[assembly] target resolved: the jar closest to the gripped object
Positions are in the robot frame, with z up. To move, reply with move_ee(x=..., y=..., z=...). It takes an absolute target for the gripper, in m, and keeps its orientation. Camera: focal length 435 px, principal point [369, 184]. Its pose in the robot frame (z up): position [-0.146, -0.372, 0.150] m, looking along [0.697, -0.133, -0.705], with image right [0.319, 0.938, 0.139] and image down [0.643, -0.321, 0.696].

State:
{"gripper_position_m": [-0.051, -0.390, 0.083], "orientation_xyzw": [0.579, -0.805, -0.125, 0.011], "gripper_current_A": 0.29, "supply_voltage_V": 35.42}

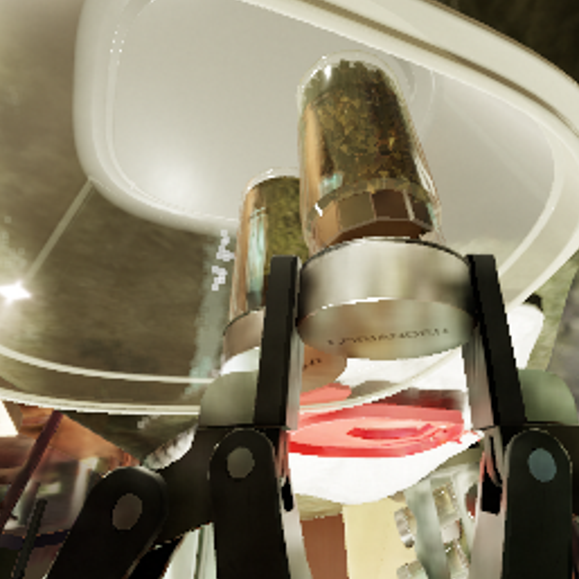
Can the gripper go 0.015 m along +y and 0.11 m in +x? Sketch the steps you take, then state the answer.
Now at [-0.051, -0.390, 0.083]
Move by [0.110, 0.015, 0.000]
x: -0.051 + 0.110 = 0.059
y: -0.390 + 0.015 = -0.375
z: 0.083 + 0.000 = 0.083
=> move_ee(x=0.059, y=-0.375, z=0.083)

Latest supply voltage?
35.42 V
